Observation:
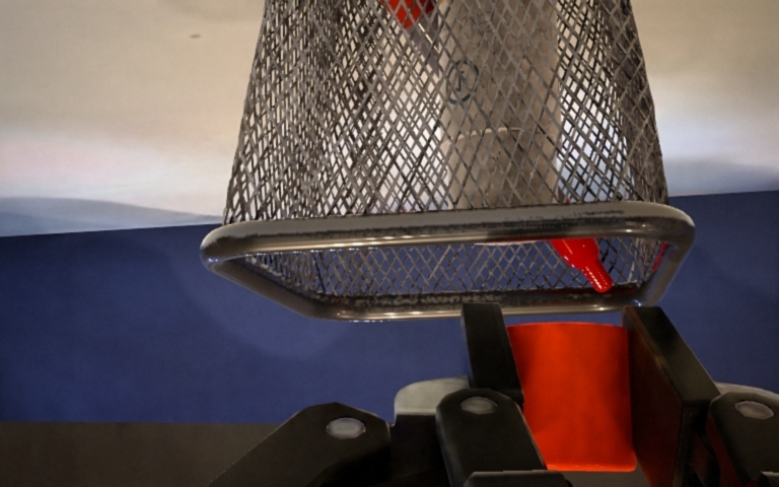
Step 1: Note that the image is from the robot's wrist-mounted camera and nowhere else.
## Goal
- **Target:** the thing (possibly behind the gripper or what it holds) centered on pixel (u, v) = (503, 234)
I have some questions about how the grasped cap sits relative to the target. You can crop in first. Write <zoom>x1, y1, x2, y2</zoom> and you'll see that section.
<zoom>359, 50, 779, 470</zoom>
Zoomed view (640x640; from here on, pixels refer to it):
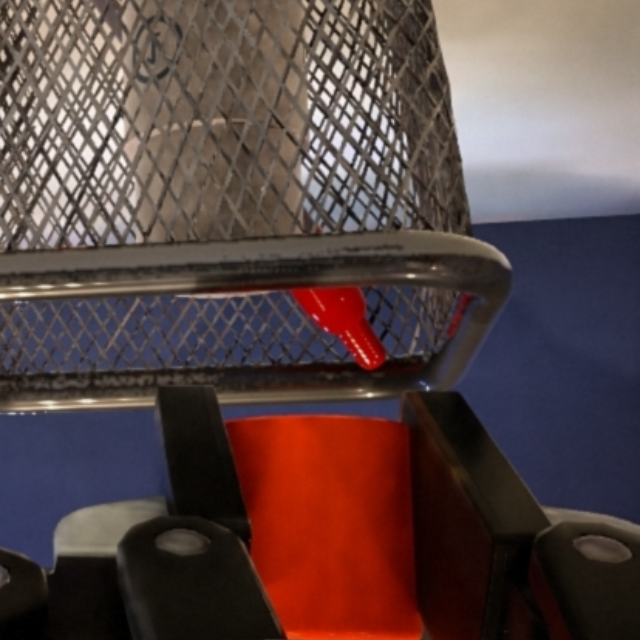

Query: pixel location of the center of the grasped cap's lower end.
(300, 431)

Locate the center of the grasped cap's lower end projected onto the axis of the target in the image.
(226, 447)

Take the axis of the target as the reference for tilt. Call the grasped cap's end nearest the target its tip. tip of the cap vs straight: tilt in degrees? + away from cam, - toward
+2°

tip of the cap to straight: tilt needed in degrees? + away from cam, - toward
-2°

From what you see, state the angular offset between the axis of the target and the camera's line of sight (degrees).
77°

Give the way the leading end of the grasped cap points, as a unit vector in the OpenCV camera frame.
[0.01, -0.97, 0.24]

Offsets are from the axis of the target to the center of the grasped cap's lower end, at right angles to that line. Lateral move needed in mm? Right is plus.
-9.7 mm

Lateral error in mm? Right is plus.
9.7 mm

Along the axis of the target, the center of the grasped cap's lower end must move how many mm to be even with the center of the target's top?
23.5 mm

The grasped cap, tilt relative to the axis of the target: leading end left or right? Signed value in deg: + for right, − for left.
1

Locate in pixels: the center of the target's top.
(220, 281)

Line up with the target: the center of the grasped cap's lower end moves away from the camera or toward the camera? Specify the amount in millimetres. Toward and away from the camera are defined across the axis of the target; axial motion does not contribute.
Away, 17.1 mm

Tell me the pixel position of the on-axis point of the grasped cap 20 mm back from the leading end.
(306, 596)

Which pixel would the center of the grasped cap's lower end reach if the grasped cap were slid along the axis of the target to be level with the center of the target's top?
(292, 248)
